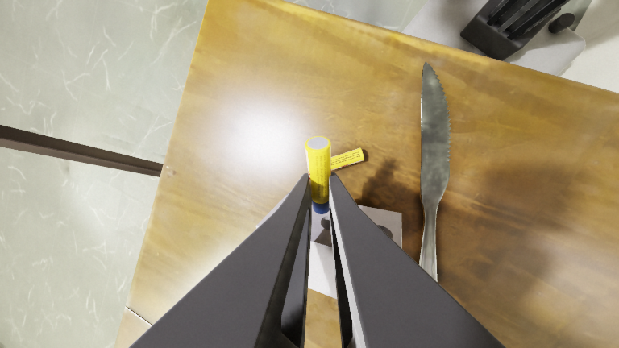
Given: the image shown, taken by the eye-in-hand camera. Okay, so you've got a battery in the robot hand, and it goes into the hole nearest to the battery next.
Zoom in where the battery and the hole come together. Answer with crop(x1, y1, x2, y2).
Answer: crop(270, 140, 390, 260)
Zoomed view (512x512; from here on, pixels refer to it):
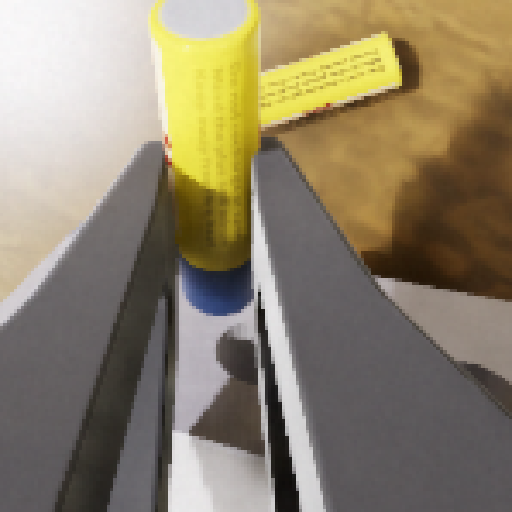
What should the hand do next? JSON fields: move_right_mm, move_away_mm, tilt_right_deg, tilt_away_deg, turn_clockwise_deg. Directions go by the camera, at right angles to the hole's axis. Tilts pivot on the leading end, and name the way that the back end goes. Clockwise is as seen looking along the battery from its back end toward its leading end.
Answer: {"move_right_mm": 5.6, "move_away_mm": 0.7, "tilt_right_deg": 0, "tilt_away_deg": 19, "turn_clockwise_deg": 0}
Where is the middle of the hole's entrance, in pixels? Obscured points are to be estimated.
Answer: (264, 350)
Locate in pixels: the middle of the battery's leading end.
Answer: (220, 288)
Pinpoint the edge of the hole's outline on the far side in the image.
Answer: (262, 319)
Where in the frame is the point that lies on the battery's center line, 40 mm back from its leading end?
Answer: (206, 47)
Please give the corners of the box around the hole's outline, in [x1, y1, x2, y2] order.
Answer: [215, 319, 313, 385]
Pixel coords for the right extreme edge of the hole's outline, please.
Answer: (313, 350)
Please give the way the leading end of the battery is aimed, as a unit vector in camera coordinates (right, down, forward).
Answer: [0.08, 0.70, 0.71]
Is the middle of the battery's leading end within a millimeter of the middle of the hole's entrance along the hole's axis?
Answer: No
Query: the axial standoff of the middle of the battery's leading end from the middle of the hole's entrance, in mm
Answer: 11.1 mm
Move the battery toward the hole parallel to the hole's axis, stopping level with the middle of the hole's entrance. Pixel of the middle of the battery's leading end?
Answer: (223, 354)
